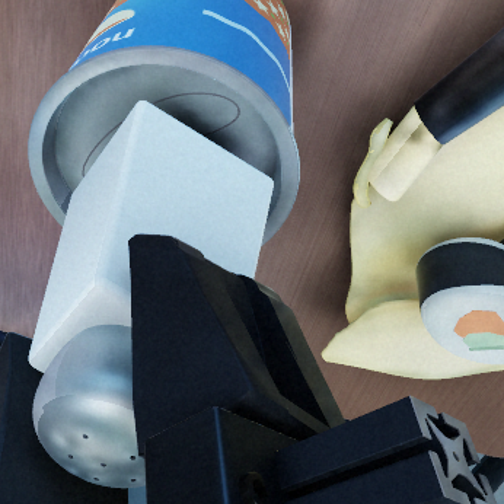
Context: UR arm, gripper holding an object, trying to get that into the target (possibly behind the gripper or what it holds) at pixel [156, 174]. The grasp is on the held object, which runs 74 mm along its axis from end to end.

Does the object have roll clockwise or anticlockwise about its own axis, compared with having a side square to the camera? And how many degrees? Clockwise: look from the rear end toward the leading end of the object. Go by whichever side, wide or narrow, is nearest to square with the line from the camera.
Clockwise, 21.7°
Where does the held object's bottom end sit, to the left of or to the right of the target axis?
Right
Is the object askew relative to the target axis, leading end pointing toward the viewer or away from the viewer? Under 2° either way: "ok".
ok
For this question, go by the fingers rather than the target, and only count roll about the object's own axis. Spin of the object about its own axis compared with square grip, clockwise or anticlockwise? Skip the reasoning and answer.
Anticlockwise
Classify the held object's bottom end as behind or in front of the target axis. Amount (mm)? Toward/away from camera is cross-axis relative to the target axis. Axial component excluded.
Behind, 0.5 mm
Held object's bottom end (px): [168, 187]
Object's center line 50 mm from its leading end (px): [130, 345]
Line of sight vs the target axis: 36.1°
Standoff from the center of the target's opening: 3.4 mm
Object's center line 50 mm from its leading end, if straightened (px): [130, 348]
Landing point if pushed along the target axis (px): [170, 179]
